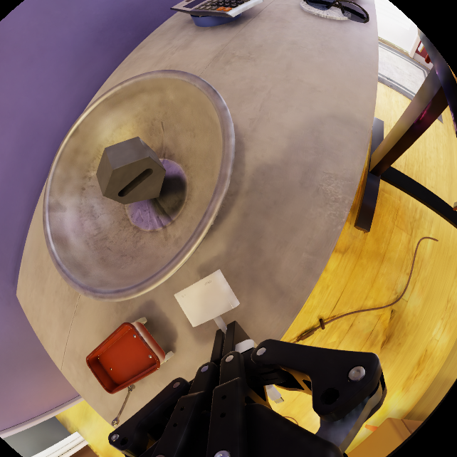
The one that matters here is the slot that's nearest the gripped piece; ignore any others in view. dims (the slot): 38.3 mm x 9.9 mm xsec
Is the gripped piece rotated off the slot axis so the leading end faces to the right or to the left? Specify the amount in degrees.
Left, 0.3°

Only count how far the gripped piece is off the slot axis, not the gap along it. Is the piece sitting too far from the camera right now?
No

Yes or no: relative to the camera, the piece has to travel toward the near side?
No

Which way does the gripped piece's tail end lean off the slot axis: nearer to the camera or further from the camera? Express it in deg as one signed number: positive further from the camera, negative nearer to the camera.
+5.1

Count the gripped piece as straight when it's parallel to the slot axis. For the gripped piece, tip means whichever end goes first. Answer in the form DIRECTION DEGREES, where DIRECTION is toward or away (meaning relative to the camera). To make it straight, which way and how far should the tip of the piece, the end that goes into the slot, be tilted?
away 5.1

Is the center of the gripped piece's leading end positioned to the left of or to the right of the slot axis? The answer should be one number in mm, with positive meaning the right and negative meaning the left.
+6

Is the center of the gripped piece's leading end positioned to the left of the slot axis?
No

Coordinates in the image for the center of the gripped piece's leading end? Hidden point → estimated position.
(195, 282)

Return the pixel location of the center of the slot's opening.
(135, 183)

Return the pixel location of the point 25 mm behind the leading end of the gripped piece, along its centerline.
(214, 314)

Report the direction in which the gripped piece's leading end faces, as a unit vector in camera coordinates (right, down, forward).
[-0.50, -0.84, 0.19]

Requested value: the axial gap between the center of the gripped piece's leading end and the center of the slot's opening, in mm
97 mm

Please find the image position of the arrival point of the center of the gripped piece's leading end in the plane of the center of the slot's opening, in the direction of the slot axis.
(139, 176)
